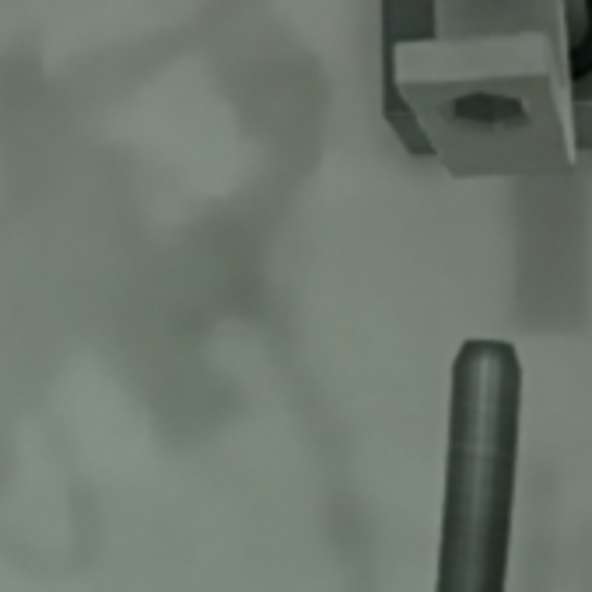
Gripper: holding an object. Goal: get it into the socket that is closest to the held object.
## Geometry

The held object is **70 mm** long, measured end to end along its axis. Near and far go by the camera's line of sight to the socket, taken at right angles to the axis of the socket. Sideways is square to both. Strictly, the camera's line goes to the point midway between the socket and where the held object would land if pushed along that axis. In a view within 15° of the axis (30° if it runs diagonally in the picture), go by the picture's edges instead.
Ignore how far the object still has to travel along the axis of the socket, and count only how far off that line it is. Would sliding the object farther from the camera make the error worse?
No
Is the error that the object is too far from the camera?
No
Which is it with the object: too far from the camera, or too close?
Too close to the camera, 6 mm.
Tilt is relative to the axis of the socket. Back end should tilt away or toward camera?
toward
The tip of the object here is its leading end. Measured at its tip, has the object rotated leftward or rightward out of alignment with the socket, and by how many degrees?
Rightward, 1.5°
